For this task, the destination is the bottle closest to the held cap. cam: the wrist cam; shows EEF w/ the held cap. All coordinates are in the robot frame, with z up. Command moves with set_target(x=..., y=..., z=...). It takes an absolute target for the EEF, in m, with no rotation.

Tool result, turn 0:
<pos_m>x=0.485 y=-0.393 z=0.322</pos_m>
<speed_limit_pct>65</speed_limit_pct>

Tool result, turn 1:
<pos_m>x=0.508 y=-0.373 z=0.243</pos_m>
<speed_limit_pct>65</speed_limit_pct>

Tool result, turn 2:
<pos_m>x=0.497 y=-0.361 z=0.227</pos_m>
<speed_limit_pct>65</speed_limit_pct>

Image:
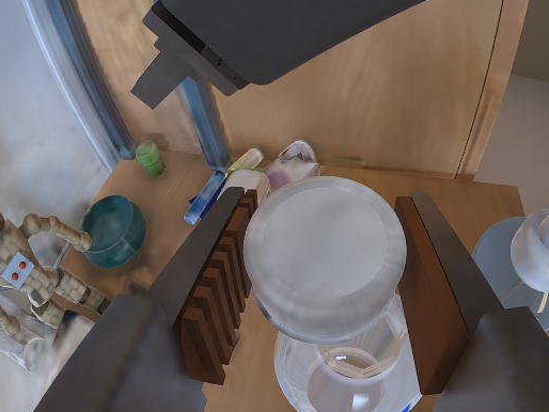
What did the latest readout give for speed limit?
65%

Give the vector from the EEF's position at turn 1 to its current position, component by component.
x=-0.011 y=0.012 z=-0.016

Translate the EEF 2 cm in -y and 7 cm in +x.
set_target(x=0.567, y=-0.381, z=0.227)
